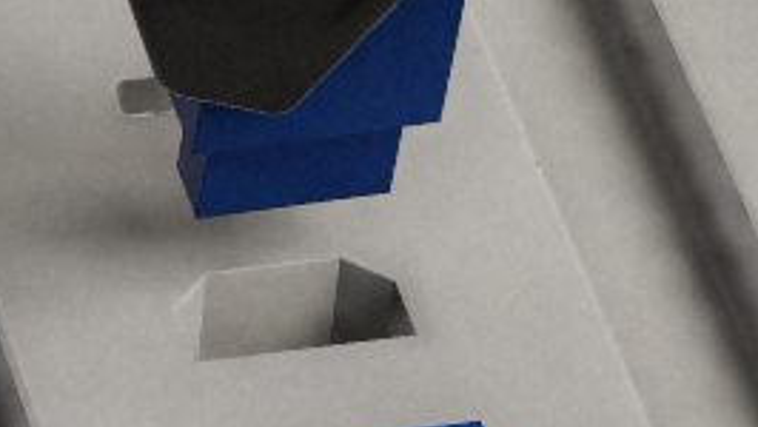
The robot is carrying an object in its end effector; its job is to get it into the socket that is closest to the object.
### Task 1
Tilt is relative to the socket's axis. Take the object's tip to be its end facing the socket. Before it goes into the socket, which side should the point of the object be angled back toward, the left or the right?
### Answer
It should be angled back toward the right.

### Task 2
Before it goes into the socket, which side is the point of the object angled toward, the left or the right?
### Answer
It's angled toward the left.

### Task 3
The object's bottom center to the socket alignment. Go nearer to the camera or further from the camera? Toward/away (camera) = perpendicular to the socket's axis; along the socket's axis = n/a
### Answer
Nearer

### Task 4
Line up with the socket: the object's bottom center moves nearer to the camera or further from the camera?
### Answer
Nearer

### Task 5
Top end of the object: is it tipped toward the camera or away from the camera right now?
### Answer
toward

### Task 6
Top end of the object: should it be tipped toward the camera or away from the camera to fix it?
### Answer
away

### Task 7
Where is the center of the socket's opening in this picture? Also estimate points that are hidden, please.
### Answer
[289, 305]

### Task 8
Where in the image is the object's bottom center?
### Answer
[280, 170]

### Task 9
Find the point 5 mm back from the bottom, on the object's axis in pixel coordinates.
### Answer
[287, 128]

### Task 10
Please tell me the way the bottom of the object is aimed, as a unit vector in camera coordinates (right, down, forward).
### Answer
[-0.12, 0.67, 0.73]

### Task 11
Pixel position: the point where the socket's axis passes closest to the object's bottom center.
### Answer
[298, 229]

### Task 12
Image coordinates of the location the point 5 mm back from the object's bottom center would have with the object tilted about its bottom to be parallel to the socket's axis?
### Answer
[285, 124]

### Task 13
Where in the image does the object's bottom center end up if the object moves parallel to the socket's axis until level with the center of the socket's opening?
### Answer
[271, 246]

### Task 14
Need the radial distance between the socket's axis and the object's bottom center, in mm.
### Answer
7 mm
